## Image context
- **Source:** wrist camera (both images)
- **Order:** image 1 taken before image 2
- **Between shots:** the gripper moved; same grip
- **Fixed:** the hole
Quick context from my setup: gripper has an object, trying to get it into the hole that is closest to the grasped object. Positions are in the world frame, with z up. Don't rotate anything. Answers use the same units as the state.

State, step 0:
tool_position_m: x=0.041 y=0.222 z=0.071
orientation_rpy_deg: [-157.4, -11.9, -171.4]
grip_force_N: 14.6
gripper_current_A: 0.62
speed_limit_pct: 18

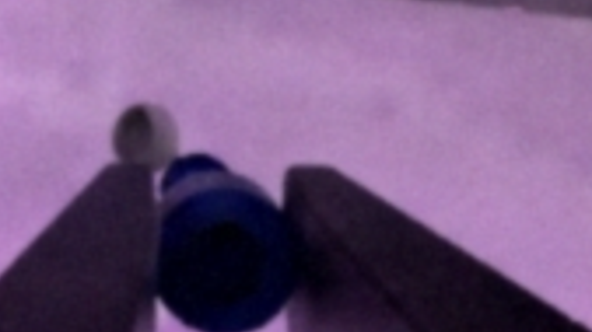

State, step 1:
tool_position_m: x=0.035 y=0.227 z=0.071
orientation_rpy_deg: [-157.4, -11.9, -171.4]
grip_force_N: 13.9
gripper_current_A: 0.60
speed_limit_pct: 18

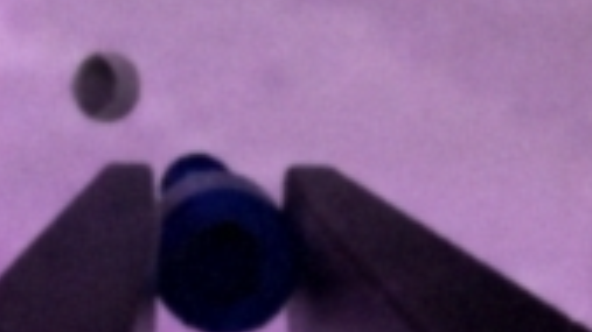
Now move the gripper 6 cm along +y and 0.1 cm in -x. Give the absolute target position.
x=0.034 y=0.287 z=0.071

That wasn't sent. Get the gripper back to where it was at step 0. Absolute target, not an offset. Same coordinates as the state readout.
x=0.041 y=0.222 z=0.071

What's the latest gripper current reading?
0.60 A
